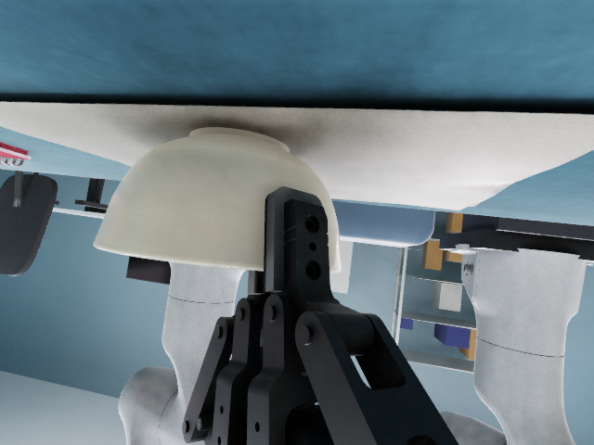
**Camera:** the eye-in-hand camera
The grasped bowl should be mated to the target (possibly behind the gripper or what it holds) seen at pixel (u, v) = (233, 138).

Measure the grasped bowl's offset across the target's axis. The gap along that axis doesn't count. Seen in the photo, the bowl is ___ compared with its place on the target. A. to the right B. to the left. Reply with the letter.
A

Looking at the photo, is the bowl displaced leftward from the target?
No

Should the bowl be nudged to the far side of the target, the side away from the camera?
No

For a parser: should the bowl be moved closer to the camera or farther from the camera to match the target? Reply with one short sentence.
It should be moved closer to the camera.

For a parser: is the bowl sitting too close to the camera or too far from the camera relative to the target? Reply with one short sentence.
It is too far from the camera.
